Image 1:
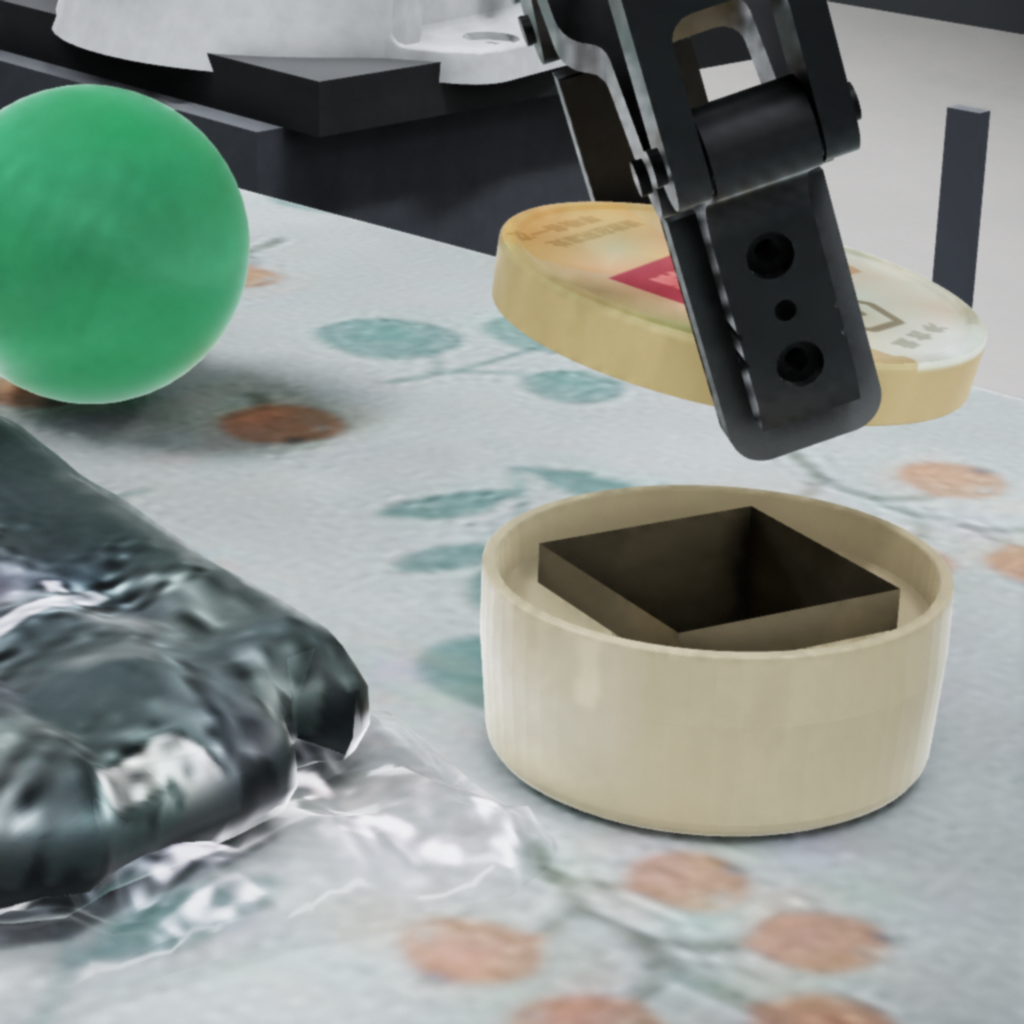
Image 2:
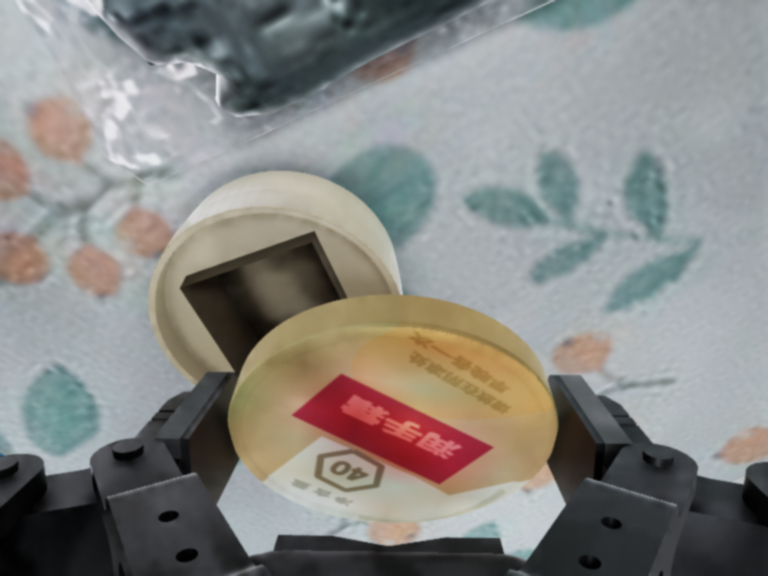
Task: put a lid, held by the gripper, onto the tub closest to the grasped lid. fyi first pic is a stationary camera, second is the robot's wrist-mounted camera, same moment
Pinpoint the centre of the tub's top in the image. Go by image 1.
(717, 563)
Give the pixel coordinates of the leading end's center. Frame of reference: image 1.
(730, 338)
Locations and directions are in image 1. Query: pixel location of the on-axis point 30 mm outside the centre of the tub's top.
(729, 365)
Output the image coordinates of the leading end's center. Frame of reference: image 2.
(392, 407)
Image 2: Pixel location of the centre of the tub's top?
(277, 322)
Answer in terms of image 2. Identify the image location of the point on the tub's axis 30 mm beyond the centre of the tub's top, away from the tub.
(257, 400)
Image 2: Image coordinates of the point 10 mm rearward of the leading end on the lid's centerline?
(392, 442)
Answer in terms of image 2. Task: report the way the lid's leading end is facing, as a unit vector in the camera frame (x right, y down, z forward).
[0.02, -0.66, 0.75]
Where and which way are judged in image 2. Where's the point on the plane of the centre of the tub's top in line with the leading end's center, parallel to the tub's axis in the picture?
(391, 345)
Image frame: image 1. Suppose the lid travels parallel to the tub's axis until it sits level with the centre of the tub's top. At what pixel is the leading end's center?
(720, 490)
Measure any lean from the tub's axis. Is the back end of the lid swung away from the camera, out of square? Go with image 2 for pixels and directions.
Yes
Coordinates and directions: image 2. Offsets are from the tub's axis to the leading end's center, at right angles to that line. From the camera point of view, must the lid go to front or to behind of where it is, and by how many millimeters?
To front, 3.5 mm
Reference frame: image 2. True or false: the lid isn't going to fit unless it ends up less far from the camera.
True
